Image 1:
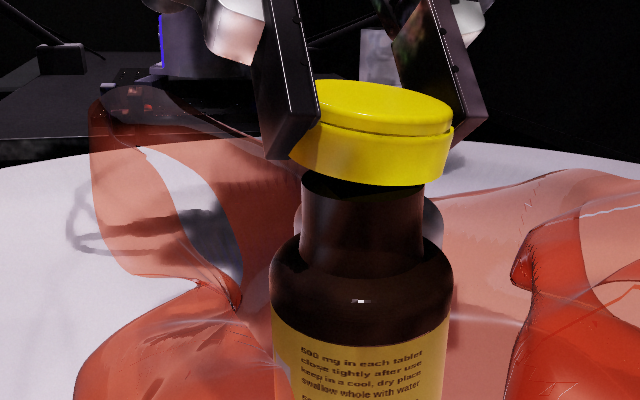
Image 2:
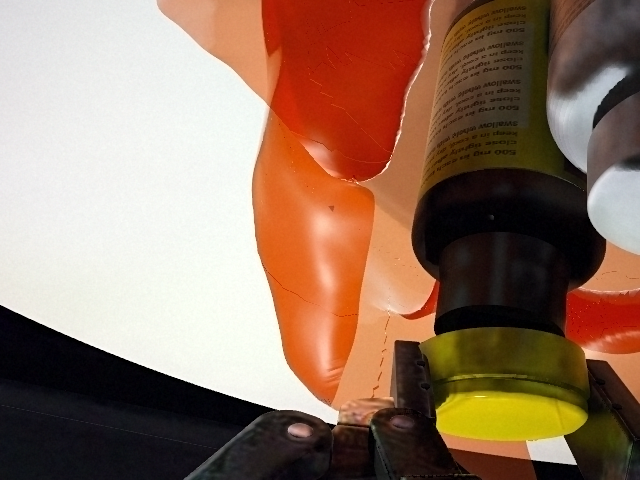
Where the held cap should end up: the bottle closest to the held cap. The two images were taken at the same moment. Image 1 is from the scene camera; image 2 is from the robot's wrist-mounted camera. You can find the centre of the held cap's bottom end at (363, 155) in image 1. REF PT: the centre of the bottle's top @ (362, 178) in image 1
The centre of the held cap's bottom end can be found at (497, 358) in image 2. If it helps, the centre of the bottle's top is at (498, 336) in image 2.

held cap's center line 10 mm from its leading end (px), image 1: (369, 116)
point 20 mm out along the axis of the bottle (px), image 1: (365, 100)
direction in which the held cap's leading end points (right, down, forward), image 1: [-0.13, 0.91, 0.39]
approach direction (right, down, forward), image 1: [0.00, 0.93, 0.38]
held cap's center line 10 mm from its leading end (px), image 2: (498, 399)
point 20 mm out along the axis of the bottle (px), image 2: (492, 414)
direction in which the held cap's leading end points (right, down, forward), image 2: [0.09, -0.87, 0.48]
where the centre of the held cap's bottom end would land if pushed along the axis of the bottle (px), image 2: (498, 335)
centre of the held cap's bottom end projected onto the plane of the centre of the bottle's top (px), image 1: (362, 178)
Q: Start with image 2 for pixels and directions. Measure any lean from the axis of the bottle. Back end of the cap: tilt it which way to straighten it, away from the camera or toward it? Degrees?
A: Toward the camera, 5°
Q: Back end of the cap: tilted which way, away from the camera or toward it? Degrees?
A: Away from the camera, 5°
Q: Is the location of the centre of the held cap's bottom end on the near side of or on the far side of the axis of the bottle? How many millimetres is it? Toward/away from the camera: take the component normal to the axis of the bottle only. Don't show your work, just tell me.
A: 0 mm
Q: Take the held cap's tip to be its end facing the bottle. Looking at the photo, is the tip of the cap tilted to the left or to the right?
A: To the left.
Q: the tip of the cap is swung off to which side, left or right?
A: left
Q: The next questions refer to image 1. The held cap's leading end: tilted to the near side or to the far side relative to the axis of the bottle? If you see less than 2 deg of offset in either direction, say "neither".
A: neither
